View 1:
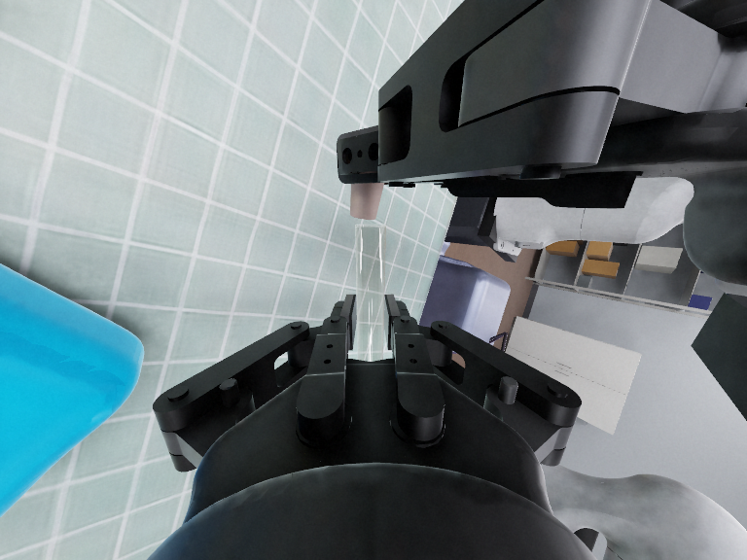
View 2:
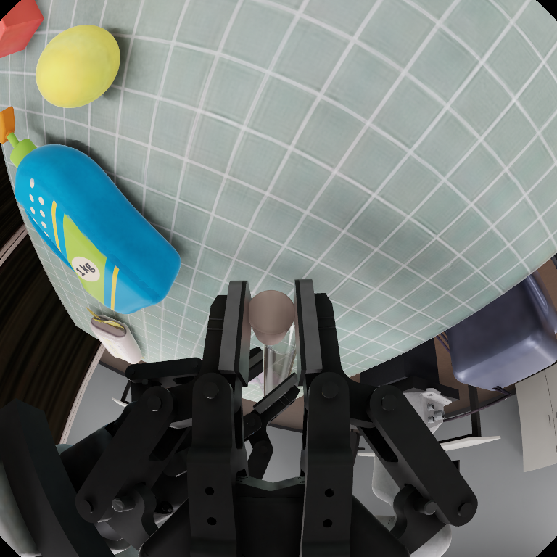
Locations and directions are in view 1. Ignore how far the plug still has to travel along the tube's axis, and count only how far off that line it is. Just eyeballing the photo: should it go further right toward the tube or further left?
It should go further right.
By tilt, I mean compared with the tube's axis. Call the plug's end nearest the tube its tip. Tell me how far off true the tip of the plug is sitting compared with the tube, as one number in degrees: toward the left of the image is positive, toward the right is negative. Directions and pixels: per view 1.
8.4°
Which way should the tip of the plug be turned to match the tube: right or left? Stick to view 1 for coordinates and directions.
Right
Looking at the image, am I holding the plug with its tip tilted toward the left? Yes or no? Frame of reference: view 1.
Yes
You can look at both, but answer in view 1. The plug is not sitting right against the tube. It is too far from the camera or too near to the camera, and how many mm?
Too near to the camera, by 4 mm.
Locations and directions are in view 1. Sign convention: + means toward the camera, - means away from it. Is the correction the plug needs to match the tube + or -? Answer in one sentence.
The correction is -.
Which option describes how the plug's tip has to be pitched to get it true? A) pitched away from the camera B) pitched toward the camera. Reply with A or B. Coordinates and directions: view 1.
B
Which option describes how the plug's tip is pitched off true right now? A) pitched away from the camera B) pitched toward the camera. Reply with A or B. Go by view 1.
A
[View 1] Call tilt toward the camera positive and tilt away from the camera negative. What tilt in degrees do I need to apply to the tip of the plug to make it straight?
+7.7°
